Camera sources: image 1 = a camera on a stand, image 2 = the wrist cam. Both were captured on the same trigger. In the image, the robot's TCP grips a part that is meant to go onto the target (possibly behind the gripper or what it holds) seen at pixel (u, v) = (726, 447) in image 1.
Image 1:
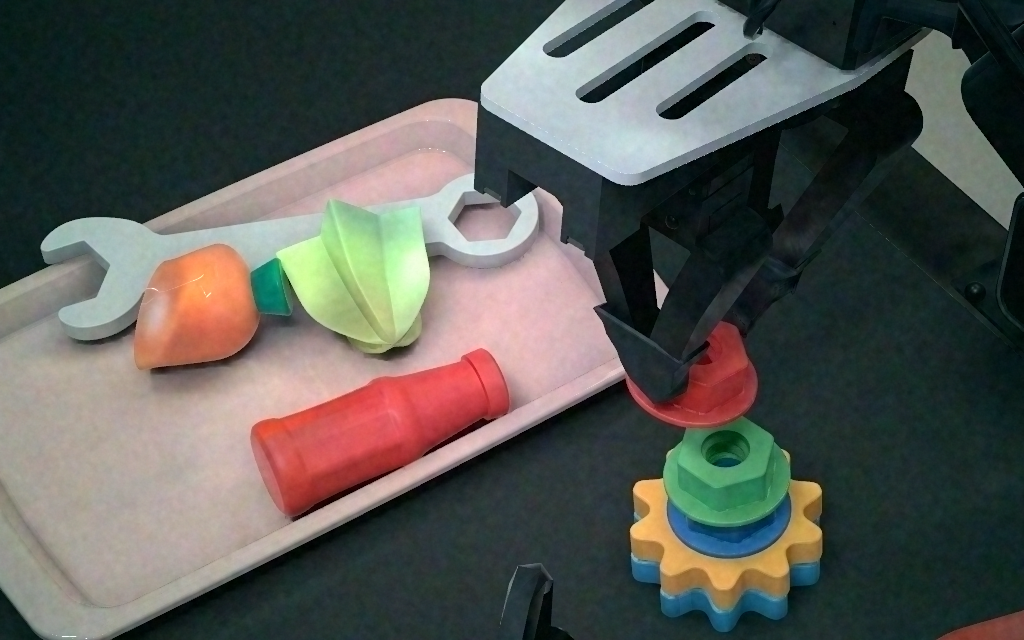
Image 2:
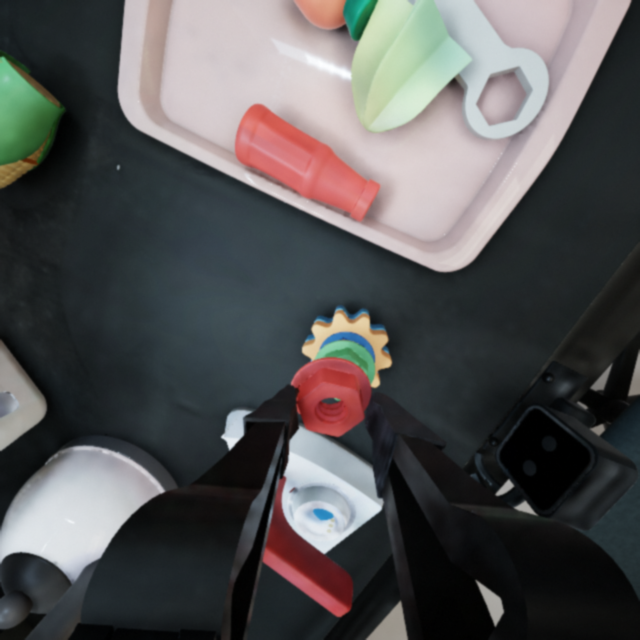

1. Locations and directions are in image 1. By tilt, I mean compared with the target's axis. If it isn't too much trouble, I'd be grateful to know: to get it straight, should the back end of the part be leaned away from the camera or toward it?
Toward
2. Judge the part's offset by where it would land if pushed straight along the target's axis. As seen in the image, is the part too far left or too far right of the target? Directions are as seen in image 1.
Too far left
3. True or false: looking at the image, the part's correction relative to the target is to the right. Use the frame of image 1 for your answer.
True
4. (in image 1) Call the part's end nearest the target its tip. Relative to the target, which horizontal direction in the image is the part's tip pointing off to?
Left
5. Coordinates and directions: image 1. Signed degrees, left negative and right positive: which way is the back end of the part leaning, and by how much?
+10°
